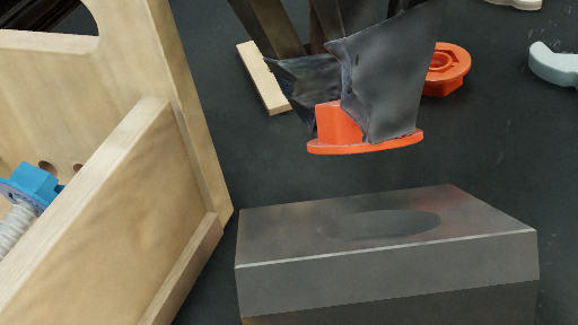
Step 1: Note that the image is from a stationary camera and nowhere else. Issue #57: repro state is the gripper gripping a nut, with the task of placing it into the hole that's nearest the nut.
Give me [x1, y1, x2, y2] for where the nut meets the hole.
[280, 85, 520, 325]
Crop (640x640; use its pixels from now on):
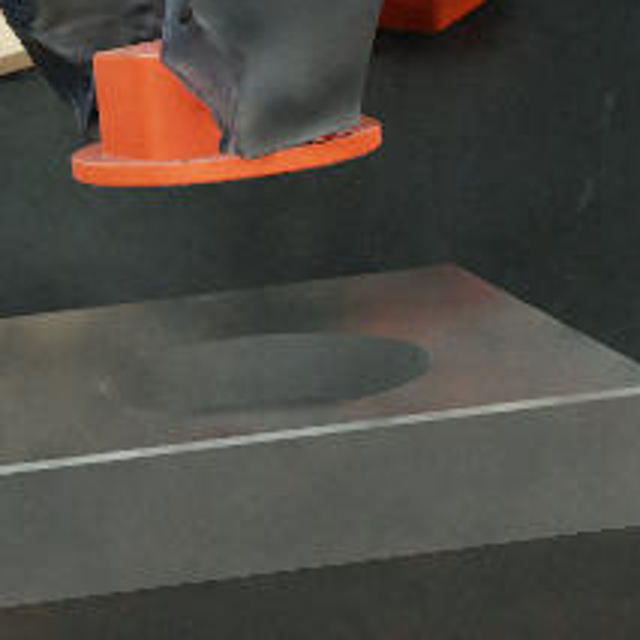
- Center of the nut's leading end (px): (226, 162)
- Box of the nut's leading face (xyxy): [74, 137, 381, 189]
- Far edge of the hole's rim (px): (260, 335)
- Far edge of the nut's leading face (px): (224, 143)
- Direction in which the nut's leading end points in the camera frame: [0.13, 0.98, 0.14]
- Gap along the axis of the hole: 24.5 mm
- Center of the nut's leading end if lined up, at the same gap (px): (244, 158)

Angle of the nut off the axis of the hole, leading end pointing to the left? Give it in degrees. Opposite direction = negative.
-1

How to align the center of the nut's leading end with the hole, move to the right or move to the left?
Right

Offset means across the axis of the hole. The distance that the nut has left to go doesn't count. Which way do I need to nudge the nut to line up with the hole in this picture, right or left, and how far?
Right, 2.0 mm
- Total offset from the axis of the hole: 2.4 mm
